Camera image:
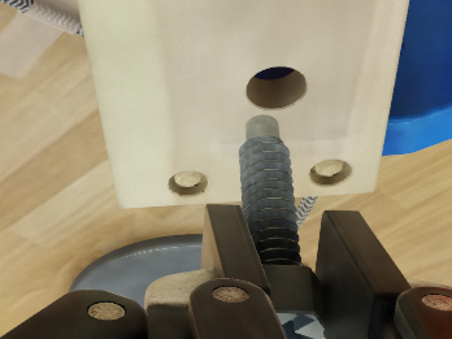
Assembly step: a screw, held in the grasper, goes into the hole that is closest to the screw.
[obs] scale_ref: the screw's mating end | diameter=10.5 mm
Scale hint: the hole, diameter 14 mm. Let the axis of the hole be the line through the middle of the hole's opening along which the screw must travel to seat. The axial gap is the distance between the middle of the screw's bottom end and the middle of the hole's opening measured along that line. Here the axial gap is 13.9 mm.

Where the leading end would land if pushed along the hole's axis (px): (256, 80)

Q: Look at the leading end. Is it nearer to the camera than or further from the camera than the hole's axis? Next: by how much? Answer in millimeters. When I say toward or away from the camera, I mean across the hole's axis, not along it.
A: Nearer, 3.9 mm

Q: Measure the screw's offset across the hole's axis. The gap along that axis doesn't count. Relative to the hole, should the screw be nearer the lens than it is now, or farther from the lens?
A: Farther

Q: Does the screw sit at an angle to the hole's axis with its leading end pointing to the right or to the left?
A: Right

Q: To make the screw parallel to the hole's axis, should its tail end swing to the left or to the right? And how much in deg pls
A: Right, 2 degrees
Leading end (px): (261, 124)
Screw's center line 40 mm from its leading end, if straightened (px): (280, 274)
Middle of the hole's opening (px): (276, 89)
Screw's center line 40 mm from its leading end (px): (275, 280)
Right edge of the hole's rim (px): (306, 84)
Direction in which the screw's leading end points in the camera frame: [0.04, -0.83, 0.56]

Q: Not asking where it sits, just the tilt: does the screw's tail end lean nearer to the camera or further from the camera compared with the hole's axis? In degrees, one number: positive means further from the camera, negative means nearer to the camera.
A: +3

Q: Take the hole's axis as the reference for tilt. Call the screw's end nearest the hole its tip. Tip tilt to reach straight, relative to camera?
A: 3° away from the camera.
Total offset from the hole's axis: 5.8 mm
